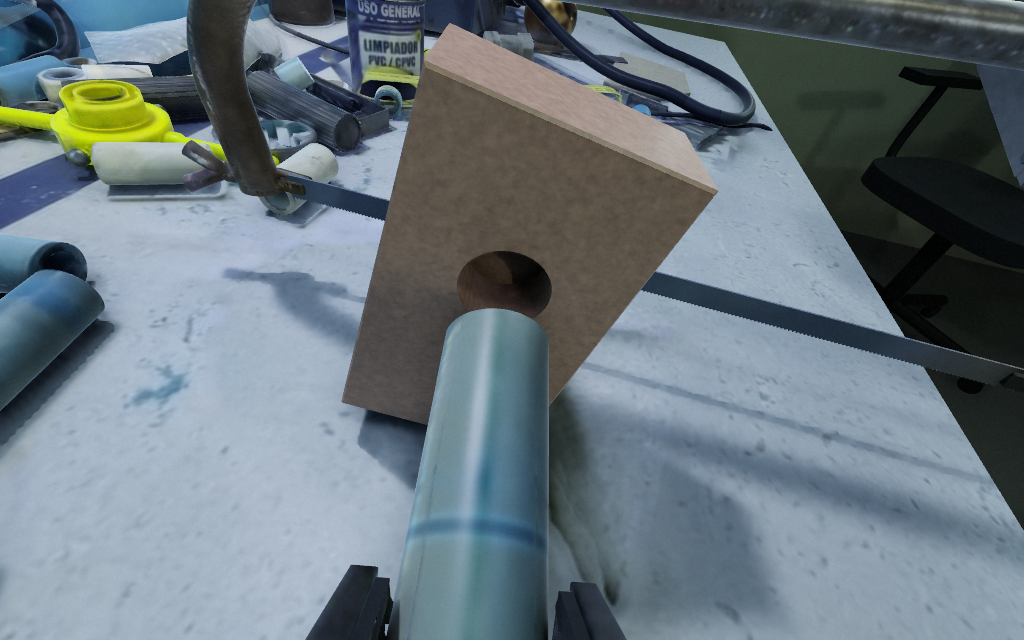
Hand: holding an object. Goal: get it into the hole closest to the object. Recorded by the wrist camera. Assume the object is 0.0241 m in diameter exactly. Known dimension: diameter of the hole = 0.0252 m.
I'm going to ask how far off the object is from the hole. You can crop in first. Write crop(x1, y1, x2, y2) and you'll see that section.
crop(300, 110, 830, 640)
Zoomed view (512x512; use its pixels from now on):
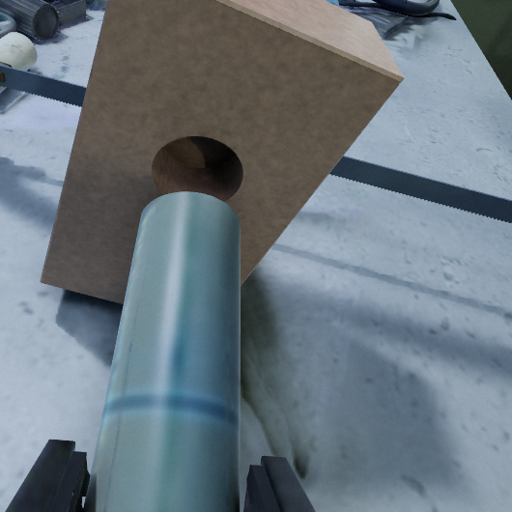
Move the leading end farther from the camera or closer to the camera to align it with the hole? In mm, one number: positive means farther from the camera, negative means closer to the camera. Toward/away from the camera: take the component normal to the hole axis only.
0.2
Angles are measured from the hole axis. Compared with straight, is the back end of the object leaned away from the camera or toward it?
Away from the camera
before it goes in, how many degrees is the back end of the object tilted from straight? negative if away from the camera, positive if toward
-5°
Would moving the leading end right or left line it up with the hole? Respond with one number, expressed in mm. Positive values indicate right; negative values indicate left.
0.5
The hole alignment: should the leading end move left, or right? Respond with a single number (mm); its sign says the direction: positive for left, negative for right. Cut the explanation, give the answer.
-0.5
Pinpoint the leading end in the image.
(190, 224)
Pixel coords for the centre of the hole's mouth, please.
(197, 174)
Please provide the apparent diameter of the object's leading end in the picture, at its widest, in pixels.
100 px
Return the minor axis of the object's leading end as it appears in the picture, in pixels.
62 px
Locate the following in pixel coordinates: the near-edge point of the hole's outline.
(200, 136)
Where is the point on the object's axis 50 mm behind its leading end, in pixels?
(167, 456)
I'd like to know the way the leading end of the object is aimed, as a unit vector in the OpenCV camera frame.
[0.06, -0.75, 0.66]
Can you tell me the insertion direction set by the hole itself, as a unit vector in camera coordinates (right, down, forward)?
[0.05, -0.68, 0.73]
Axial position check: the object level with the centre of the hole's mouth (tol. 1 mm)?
no
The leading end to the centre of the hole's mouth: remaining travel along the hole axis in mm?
19.3 mm
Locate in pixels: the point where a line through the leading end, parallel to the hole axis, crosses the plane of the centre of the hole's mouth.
(195, 173)
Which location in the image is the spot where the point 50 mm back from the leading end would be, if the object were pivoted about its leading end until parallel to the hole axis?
(168, 448)
